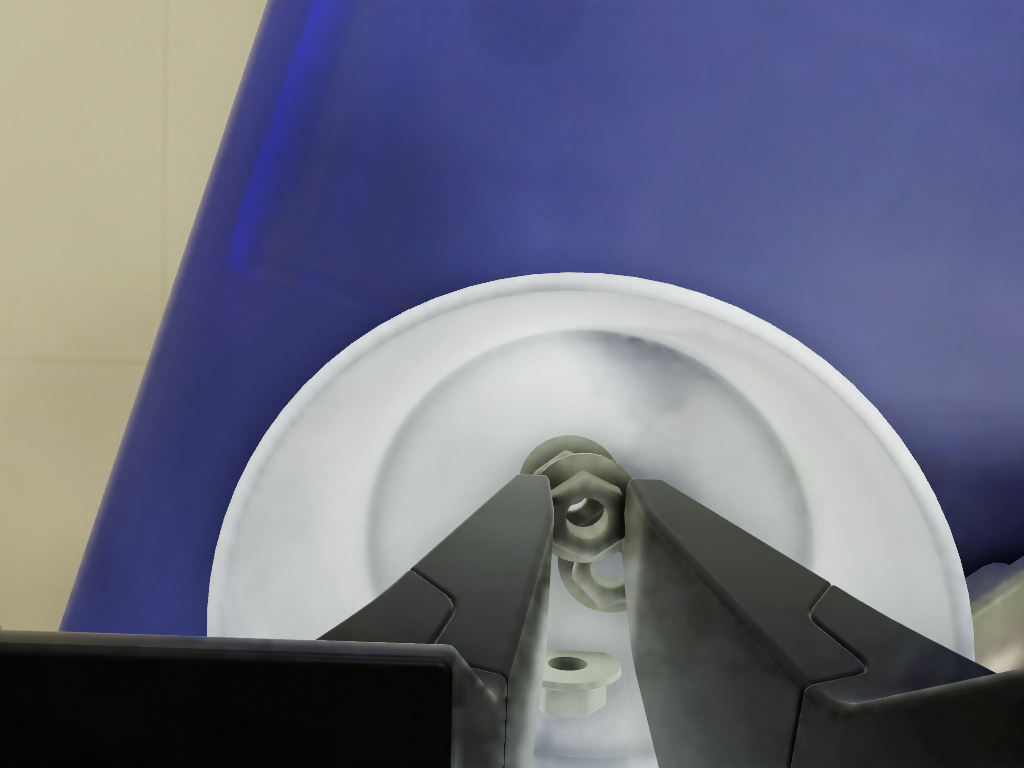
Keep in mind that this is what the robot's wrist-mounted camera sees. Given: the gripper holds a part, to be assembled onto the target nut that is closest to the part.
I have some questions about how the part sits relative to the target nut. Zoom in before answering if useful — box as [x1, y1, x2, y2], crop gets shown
[480, 420, 650, 590]
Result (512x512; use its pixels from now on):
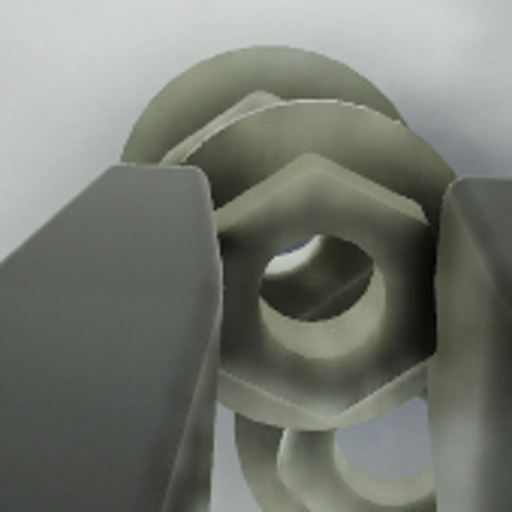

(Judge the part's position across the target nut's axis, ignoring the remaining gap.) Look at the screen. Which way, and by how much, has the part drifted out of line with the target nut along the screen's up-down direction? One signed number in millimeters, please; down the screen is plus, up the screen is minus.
+1.1 mm

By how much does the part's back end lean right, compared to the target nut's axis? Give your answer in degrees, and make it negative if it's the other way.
6

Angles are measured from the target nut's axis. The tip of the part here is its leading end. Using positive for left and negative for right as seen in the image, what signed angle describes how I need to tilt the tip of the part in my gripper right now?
-6°

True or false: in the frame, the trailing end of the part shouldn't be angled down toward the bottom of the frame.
True

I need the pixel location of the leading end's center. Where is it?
[312, 261]

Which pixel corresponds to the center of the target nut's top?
[268, 218]

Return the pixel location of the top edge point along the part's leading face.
[314, 96]

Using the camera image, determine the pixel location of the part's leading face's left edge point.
[143, 263]

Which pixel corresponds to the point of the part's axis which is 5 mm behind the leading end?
[322, 297]

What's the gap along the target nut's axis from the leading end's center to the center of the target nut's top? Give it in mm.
Hard to tell when looking along the axis: roughly 0 to 10 mm. A side view would settle it.

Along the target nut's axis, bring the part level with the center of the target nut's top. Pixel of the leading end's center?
[313, 245]

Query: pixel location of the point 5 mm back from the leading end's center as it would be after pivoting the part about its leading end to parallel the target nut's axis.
[309, 284]
